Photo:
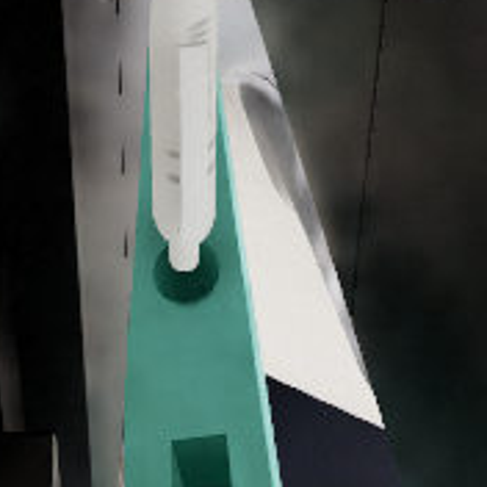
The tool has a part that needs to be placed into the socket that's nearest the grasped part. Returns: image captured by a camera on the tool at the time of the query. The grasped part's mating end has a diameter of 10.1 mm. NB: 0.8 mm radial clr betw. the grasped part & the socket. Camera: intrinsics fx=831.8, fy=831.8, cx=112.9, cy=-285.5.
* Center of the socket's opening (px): (186, 270)
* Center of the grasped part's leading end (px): (183, 260)
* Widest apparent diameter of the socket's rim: 68 px
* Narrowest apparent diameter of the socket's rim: 63 px
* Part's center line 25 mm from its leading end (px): (183, 146)
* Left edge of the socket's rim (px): (153, 279)
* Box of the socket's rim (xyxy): [152, 238, 219, 304]
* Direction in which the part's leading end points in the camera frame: [0.03, 0.94, 0.34]
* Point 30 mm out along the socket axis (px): (153, 136)
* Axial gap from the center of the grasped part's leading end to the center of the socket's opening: 5 mm
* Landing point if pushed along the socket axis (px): (188, 280)
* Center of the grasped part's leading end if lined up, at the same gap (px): (181, 250)
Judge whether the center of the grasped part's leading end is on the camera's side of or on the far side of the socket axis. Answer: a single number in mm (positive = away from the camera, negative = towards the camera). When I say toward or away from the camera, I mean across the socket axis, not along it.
-2
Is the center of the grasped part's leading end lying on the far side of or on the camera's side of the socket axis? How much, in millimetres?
2 mm to the camera's side
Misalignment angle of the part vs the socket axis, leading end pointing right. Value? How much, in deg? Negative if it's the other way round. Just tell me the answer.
-10
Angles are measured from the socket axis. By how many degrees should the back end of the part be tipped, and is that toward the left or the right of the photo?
10°, toward the left.
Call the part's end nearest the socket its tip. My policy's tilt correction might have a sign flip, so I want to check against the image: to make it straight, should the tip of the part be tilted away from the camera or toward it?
The tip should be tilted toward the camera.
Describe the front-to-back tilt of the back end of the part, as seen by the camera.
Leaning toward the camera
